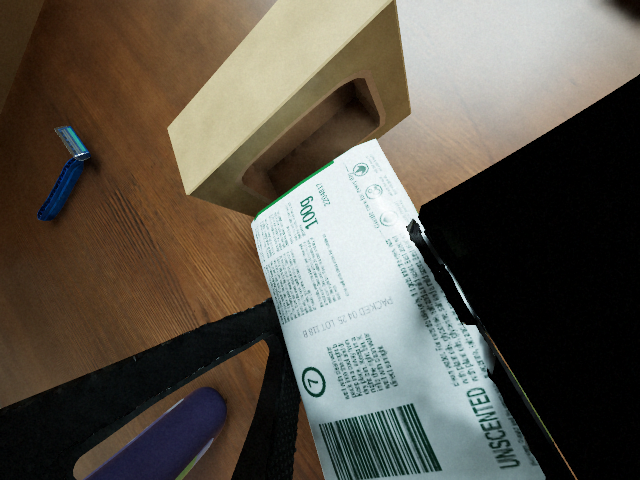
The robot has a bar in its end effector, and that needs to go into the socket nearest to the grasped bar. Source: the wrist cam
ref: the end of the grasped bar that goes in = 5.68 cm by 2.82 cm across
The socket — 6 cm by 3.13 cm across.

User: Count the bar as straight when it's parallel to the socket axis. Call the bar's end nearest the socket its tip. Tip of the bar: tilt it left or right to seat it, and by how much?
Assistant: Left by 5°
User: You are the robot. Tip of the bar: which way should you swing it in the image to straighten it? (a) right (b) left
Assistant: b
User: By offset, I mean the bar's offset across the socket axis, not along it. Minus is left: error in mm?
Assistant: -5.9 mm
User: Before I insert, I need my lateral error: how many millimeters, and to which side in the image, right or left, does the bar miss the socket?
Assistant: 5.9 mm, left
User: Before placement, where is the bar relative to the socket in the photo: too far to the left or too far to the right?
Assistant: It's too far to the left.
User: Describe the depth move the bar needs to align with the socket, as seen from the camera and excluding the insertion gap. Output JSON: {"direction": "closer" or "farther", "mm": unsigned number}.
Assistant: {"direction": "closer", "mm": 1.4}
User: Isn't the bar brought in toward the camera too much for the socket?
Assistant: No
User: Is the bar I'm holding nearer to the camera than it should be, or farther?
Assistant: It's farther than it should be.
